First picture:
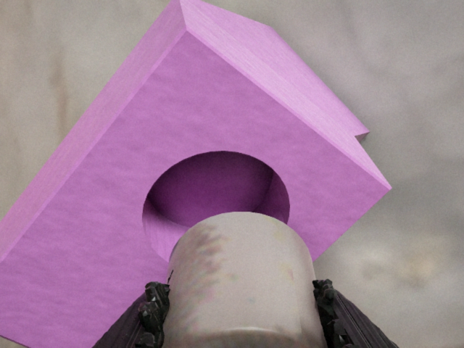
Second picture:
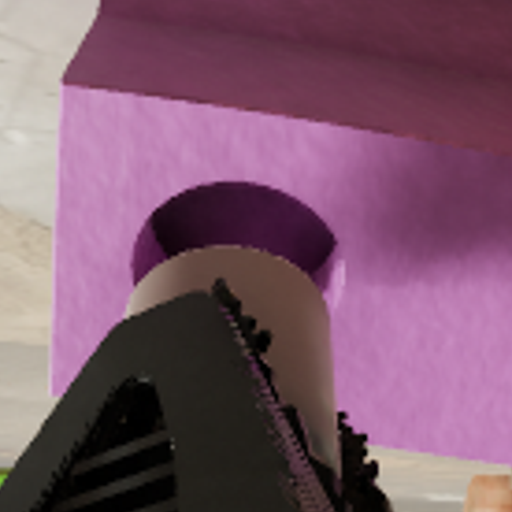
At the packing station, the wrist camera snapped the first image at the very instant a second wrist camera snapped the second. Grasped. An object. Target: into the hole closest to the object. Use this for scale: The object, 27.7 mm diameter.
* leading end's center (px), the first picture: (240, 268)
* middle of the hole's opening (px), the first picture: (217, 216)
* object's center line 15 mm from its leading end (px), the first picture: (241, 326)
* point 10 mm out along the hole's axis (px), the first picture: (223, 244)
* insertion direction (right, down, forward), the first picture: [-0.14, -0.51, 0.85]
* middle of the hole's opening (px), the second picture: (237, 274)
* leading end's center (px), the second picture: (227, 321)
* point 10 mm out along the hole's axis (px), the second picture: (231, 314)
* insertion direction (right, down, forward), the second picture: [0.11, -0.62, 0.77]
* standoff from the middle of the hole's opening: 16 mm
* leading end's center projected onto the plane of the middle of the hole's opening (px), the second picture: (237, 257)
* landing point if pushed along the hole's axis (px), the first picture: (229, 221)
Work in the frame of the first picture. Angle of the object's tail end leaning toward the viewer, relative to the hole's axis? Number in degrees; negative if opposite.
1.9
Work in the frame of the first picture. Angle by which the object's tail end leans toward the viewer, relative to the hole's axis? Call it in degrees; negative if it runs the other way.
1.9
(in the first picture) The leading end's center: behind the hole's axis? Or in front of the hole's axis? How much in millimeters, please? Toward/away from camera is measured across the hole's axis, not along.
behind, 2 mm
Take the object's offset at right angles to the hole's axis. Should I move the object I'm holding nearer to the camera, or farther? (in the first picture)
I should move it nearer.
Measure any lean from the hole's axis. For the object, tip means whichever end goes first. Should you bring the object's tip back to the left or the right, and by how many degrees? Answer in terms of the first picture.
The left, 7.5°
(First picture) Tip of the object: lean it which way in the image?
Left
